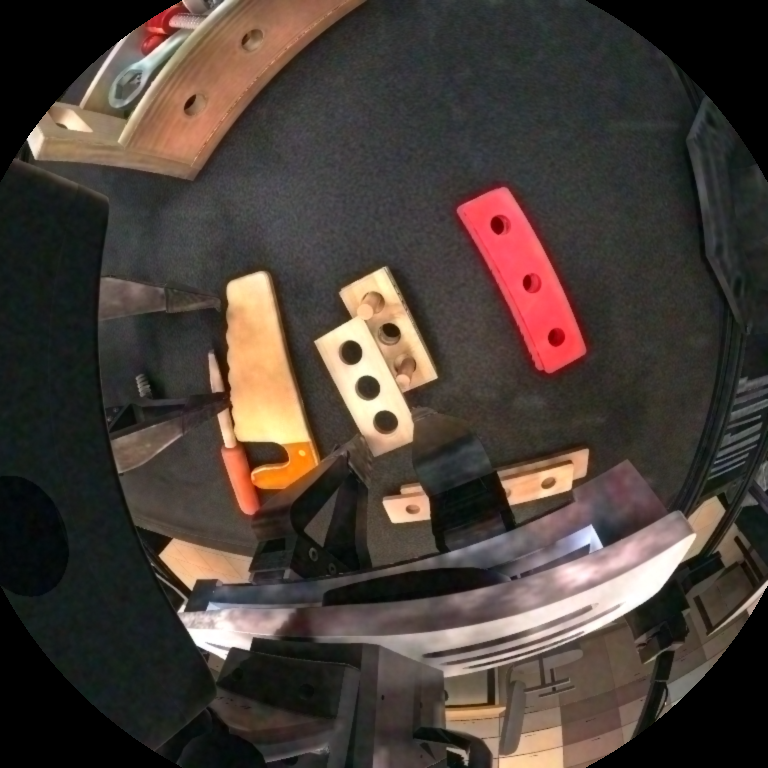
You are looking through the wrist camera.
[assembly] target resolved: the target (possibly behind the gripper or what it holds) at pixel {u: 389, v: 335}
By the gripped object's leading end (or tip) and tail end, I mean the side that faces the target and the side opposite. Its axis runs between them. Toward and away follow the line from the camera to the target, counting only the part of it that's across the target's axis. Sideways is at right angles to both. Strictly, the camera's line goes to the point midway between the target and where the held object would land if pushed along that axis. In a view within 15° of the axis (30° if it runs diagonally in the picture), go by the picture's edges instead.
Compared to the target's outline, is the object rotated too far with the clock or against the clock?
against
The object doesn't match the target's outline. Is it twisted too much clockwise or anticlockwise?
anticlockwise
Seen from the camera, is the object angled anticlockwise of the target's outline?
Yes
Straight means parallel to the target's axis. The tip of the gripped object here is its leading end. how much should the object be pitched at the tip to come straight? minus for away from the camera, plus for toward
+10°
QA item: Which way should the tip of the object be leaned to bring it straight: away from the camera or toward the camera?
The tip should be leaned 10° toward the camera.
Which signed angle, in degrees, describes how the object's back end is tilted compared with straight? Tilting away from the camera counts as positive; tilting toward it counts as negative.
-10°
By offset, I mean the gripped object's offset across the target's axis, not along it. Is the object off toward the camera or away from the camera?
away from the camera
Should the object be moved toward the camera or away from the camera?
toward the camera
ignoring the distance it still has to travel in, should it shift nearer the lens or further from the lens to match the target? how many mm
nearer the lens, 23.6 mm
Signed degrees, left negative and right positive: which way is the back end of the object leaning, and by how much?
-7°
